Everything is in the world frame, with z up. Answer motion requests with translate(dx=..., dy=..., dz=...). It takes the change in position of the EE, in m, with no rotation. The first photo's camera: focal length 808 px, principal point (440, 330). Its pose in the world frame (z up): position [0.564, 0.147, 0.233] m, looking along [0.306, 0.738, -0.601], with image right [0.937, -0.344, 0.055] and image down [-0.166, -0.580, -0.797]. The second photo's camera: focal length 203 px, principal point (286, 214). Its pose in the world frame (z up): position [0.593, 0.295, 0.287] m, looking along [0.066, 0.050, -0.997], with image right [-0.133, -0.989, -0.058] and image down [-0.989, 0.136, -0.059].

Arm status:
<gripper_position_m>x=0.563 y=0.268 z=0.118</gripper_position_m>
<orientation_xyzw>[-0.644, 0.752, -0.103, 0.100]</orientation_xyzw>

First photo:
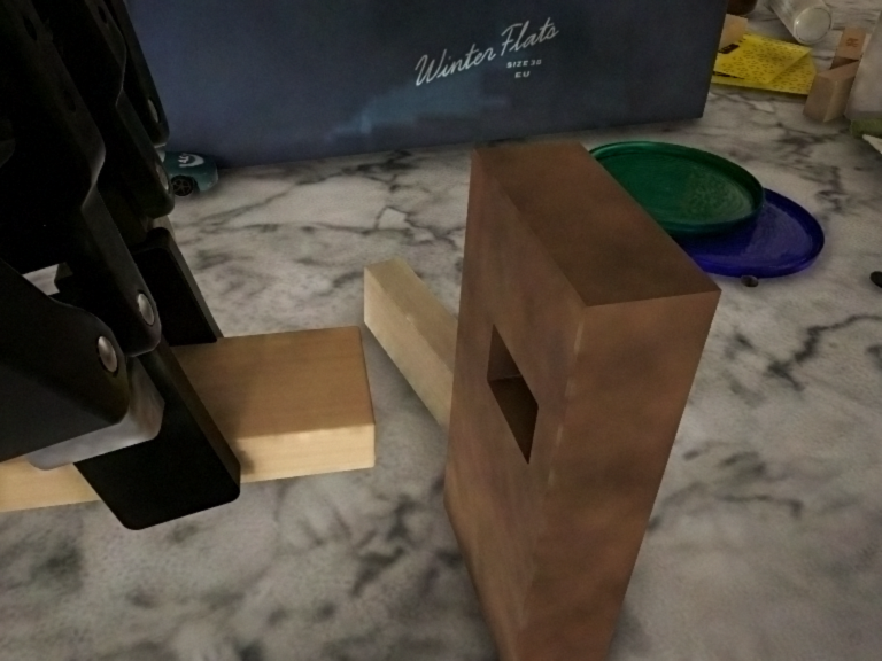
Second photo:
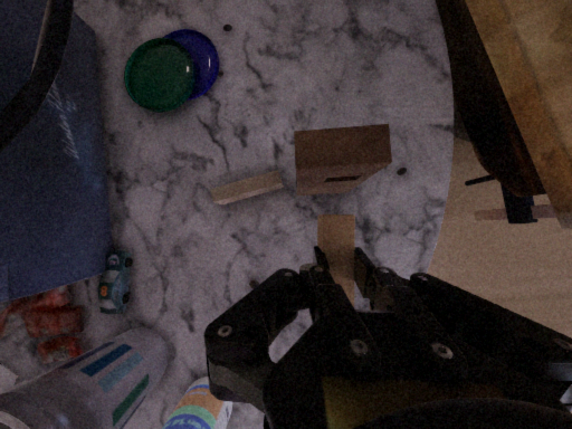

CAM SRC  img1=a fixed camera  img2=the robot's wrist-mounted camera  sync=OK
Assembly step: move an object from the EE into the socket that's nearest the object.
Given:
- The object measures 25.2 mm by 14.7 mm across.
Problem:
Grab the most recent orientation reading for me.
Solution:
[-0.644, 0.752, -0.103, 0.100]

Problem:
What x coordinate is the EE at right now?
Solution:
0.563 m

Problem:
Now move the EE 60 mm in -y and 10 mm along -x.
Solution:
translate(dx=-0.010, dy=-0.060, dz=0.000)
